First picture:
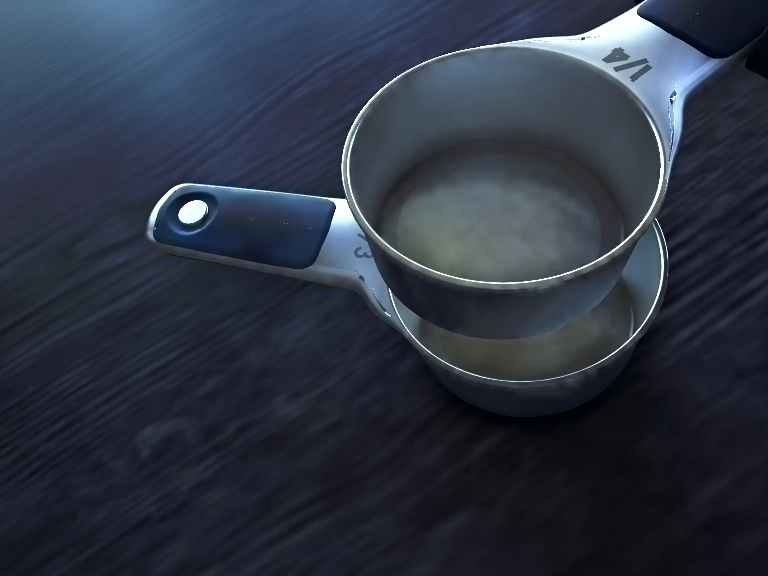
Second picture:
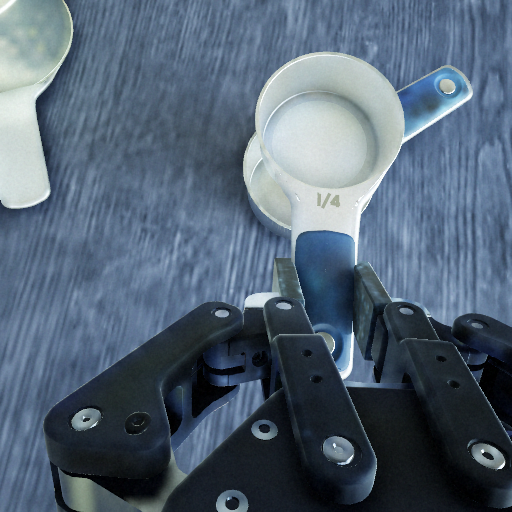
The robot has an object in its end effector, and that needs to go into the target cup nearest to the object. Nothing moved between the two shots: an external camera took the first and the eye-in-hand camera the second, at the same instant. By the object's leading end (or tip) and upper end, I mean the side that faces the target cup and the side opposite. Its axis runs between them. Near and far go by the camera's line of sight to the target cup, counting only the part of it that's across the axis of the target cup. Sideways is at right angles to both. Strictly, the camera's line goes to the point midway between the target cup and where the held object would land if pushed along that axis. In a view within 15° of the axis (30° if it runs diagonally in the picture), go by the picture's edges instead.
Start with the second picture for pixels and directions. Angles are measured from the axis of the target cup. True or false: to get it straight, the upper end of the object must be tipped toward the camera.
False
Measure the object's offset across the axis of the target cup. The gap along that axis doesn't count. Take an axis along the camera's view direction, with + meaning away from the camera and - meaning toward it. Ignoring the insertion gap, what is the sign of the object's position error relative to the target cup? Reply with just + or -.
+
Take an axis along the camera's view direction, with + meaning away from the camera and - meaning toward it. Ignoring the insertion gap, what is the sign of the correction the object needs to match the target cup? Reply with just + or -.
-
